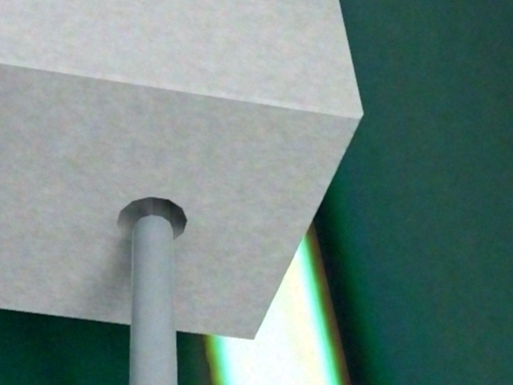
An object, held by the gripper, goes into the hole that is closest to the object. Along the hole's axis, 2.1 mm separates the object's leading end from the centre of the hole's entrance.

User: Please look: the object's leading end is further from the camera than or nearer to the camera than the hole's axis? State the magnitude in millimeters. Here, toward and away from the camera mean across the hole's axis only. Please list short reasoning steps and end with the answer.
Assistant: Leading end at (152, 231), hole at (152, 222)
Gap along the axis ≈ 2.1 mm
Pushed straight in, it lands at (152, 222)
Its miss has a component of 0.3 px further from the camera
Scale that way ≈ 4.03 px/mm
Offset = 0.3 / 4.03 = 0.1 mm
Answer: Further, 0.1 mm
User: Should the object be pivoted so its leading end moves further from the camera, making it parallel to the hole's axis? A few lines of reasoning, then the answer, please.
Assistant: If it were straight, the object would be seen about 46° from end-on
It's seen about 38° from end-on
Its rear end leans 46 - 38 = 8° nearer to the camera, so its leading end points further from the camera
Answer: No
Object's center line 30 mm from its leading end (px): (153, 354)
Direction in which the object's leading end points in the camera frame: [0.04, -0.69, 0.73]
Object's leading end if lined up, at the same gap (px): (152, 230)
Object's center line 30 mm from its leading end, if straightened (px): (154, 371)
